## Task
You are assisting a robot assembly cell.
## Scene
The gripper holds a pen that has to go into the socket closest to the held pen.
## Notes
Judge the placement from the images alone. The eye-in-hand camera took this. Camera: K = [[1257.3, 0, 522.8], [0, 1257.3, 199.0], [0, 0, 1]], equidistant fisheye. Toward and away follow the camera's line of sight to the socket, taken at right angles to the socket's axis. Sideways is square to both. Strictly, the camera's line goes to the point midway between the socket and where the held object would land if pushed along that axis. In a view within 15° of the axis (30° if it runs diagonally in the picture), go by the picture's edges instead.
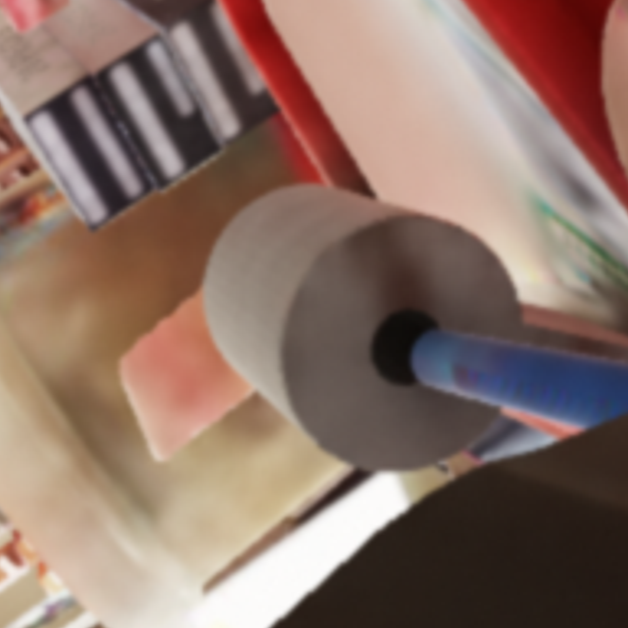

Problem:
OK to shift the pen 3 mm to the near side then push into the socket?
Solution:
No. Swing the pen's back end 8° toward the bottom of the picture and 4° to the near side, pivoting on its leading end. Then make that move, and slide it straight in.
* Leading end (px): x=427, y=355
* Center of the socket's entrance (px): x=407, y=347
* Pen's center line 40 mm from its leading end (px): x=607, y=396
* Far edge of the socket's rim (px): x=438, y=364
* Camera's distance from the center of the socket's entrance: 17.4 cm
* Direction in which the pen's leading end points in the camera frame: [-0.57, -0.01, 0.82]
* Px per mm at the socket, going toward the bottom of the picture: 7.2
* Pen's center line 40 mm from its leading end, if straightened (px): x=568, y=432
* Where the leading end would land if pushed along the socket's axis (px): x=425, y=354
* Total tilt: 9°
